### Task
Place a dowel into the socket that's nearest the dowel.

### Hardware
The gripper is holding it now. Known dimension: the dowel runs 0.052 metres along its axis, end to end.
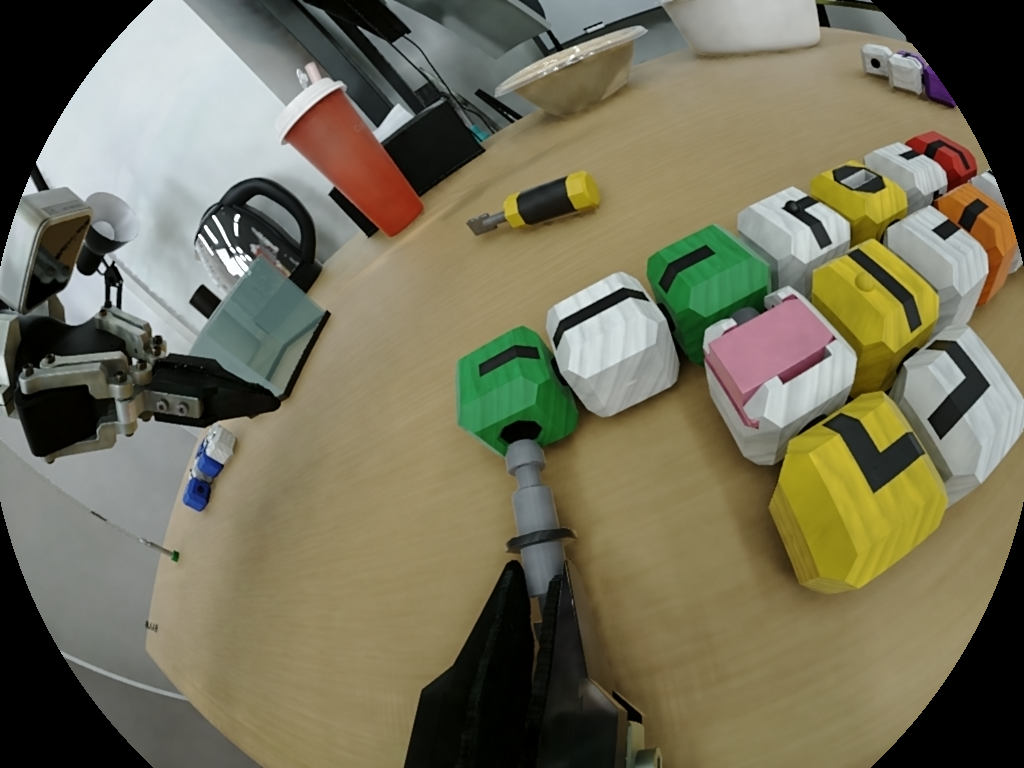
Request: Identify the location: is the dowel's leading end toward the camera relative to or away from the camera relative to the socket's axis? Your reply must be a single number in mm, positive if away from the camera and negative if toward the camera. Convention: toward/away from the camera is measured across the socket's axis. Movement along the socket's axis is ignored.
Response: 0.2
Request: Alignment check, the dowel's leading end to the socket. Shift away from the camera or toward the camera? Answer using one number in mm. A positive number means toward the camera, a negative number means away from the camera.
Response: 0.2
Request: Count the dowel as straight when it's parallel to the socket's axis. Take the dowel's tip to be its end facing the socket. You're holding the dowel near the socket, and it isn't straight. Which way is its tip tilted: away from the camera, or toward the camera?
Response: toward
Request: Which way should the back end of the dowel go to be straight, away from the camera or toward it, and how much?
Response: Toward the camera, 7 degrees.
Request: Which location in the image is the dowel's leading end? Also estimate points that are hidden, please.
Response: x=522, y=445
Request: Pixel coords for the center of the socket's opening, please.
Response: x=521, y=434
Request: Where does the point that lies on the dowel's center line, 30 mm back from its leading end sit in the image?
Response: x=543, y=557
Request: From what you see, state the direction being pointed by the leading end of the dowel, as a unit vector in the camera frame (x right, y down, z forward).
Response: [-0.15, -0.81, 0.57]
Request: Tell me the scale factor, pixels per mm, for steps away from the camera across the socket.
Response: 2.1
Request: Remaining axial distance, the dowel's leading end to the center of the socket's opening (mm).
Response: 3.4 mm
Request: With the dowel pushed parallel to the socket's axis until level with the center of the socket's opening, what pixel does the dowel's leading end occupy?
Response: x=520, y=434
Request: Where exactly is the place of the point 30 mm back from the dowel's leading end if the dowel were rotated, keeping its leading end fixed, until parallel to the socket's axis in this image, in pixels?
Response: x=543, y=555
